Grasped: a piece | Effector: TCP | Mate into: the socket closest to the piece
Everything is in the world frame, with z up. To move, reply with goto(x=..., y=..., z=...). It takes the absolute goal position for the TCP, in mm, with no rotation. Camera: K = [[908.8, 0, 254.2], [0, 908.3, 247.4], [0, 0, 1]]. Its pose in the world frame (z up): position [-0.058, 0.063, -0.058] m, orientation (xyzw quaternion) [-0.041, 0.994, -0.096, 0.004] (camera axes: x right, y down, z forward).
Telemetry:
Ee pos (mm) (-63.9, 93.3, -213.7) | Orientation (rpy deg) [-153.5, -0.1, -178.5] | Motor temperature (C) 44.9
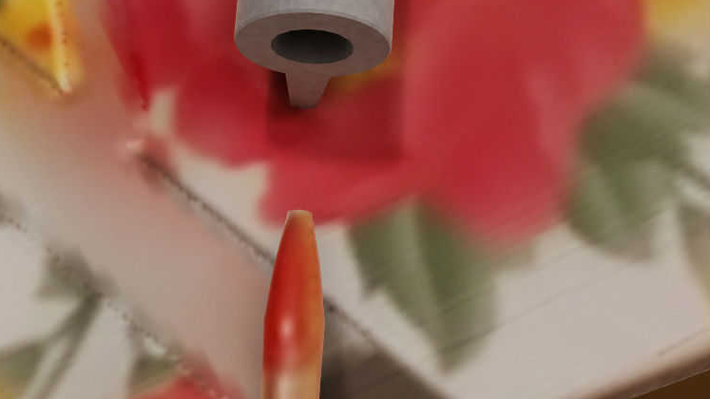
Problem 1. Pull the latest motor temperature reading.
44.9 C
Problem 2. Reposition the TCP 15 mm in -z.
goto(x=-63.9, y=93.3, z=-228.7)
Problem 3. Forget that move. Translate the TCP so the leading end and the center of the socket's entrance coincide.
goto(x=-64.0, y=60.5, z=-216.4)
